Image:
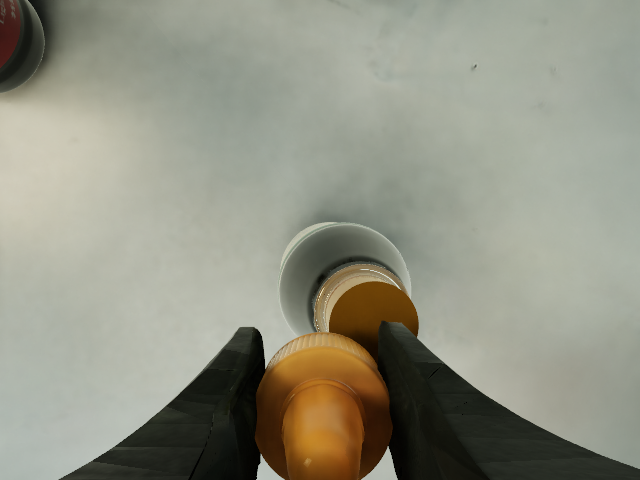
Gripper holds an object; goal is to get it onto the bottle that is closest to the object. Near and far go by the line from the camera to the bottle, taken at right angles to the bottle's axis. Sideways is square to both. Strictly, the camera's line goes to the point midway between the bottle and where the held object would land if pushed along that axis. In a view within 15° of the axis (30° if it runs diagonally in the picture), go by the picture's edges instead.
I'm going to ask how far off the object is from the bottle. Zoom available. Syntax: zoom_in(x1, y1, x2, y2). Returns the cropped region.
zoom_in(170, 100, 550, 480)
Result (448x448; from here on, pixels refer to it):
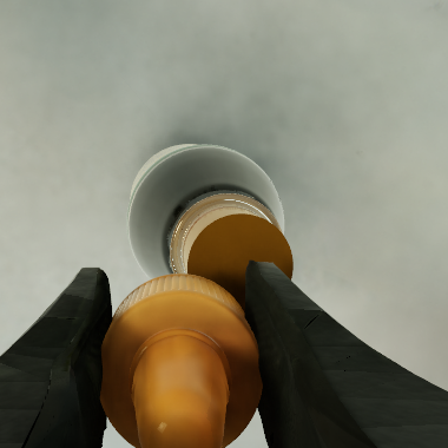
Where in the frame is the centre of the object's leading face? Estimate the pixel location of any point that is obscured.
(179, 347)
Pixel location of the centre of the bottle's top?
(240, 266)
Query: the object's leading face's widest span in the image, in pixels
149
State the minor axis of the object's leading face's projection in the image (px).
146
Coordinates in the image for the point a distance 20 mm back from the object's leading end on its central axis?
(180, 378)
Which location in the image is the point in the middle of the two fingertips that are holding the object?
(177, 301)
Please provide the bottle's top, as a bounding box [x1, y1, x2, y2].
[187, 213, 292, 319]
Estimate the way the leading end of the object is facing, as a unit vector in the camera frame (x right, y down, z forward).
[0.00, 0.05, 1.00]
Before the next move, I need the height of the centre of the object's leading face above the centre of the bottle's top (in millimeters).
13.3
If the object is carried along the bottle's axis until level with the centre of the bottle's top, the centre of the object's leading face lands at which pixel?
(175, 326)
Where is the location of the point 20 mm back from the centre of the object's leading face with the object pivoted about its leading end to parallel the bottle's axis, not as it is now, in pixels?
(187, 389)
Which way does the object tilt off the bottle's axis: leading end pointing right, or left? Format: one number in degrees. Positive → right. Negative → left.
+1
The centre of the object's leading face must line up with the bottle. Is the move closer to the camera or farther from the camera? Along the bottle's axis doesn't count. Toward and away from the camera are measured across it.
Closer
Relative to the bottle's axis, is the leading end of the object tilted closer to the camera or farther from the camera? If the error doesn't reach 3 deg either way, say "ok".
Farther
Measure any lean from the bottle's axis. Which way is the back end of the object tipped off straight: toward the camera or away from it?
The back end is tipped toward the camera.
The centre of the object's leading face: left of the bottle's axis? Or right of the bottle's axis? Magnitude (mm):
19.6 mm left
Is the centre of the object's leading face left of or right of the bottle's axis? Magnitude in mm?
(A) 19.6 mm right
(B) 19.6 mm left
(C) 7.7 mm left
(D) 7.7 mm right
B
